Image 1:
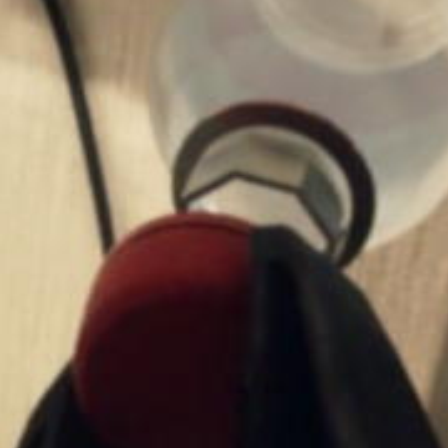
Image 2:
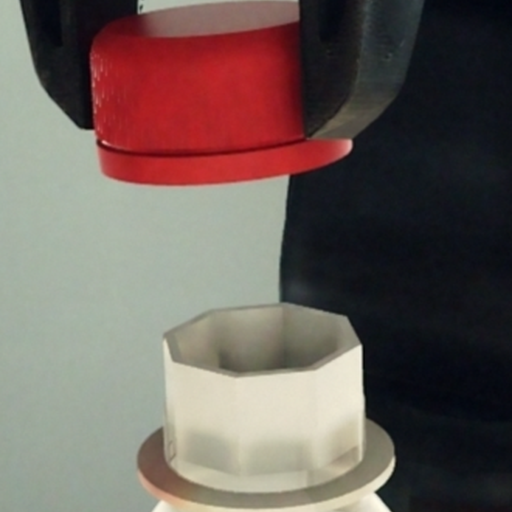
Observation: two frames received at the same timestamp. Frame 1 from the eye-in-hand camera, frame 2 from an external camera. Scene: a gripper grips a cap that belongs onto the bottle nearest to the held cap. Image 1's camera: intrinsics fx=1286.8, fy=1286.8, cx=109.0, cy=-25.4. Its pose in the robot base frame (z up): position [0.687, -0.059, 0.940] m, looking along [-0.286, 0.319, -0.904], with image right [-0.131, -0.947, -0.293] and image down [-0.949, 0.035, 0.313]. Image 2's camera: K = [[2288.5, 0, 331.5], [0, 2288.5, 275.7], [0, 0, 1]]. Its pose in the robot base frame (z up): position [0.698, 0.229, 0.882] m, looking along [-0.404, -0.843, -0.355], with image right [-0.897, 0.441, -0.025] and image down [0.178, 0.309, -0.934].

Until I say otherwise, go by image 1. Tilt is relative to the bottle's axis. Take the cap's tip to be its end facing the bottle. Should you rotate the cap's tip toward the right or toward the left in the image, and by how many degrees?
Toward the right, 6°
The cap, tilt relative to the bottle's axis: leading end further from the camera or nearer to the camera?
further
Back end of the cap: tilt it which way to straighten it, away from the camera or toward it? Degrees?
Away from the camera, 3°
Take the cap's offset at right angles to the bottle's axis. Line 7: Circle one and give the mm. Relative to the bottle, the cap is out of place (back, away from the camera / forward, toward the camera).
Forward, toward the camera, 3 mm
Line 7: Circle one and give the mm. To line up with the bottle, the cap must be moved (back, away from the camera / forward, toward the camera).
Back, away from the camera, 3 mm
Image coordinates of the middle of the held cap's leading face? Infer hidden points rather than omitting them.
(206, 315)
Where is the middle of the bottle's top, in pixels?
(251, 247)
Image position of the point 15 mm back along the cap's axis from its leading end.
(192, 383)
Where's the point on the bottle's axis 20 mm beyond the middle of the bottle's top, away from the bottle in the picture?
(223, 321)
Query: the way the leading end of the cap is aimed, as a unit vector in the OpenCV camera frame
[0.18, -0.30, 0.94]
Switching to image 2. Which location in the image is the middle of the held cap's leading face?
(225, 156)
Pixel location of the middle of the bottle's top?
(261, 338)
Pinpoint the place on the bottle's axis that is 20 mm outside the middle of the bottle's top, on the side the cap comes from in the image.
(255, 188)
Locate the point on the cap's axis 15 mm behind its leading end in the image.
(214, 34)
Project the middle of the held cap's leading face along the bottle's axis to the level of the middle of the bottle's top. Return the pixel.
(234, 346)
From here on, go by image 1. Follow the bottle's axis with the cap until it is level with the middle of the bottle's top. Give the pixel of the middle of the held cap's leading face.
(244, 222)
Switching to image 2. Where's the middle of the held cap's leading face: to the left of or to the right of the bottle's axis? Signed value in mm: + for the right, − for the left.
-3
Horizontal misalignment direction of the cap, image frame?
left
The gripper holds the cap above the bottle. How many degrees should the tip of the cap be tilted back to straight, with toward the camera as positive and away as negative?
-6°
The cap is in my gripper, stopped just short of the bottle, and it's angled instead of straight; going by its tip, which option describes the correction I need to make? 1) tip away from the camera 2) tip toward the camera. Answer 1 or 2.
1
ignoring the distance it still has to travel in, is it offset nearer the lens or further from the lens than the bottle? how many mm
nearer the lens, 2 mm
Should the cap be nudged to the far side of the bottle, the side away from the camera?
Yes
